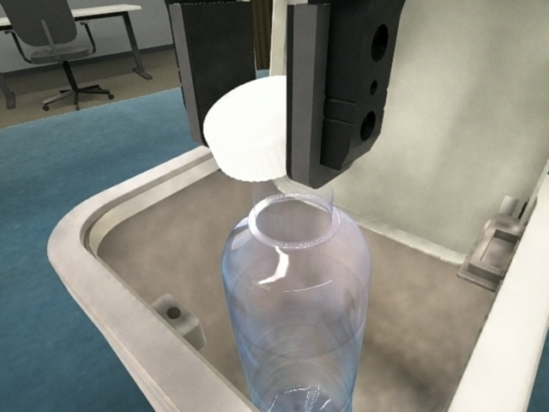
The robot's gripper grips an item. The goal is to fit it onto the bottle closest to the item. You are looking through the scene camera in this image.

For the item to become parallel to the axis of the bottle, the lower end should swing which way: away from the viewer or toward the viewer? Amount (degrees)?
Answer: toward, 13 degrees
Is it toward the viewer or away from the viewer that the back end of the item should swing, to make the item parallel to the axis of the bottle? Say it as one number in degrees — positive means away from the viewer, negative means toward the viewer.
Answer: 13
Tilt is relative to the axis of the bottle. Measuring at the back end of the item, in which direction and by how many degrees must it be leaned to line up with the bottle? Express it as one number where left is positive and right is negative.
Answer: -11°
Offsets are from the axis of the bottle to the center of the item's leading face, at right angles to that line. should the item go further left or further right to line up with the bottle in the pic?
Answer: further right
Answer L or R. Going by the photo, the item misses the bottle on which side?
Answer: L
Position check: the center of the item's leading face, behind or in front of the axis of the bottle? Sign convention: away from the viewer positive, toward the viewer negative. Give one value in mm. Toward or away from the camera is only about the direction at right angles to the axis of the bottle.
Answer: -1.5
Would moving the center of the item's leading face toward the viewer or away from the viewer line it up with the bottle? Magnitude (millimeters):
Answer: away, 1.5 mm
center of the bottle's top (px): [293, 216]
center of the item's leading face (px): [269, 140]
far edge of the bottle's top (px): [291, 191]
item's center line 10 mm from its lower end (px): [259, 110]
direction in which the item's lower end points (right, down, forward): [0.26, 0.63, 0.73]
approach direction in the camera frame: [0.07, 0.81, 0.58]
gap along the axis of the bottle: 28.1 mm
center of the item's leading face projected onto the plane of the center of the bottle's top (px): [276, 220]
